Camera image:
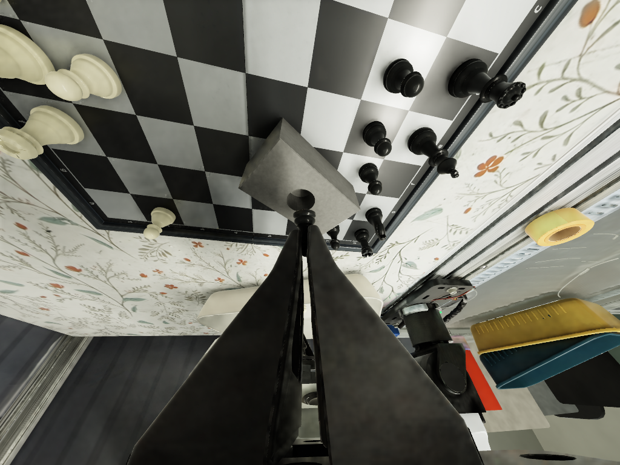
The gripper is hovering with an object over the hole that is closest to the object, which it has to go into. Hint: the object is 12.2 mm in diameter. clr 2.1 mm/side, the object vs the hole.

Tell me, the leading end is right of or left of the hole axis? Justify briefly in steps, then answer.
Leading end at (304, 213), hole at (300, 200)
Gap along the axis ≈ 9.9 mm
Pushed straight in, it lands at (304, 201)
Its miss has a component of 3.2 px right
Scale that way ≈ 1.73 px/mm
Offset = 3.2 / 1.73 = 1.8 mm
Answer: right

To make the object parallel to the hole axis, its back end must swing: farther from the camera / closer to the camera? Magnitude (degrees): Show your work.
If it were straight, the object would be seen about 43° from end-on
It's seen about 69° from end-on
Its back end leans 69 - 43 = 26° farther from the camera, so its leading end points closer to the camera
Answer: 26 degrees closer

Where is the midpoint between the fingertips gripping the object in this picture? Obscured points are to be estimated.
(305, 238)

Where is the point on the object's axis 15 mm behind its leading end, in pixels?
(305, 240)

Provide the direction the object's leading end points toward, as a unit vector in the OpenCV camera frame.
[-0.06, -0.96, 0.26]

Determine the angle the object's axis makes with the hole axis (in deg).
26
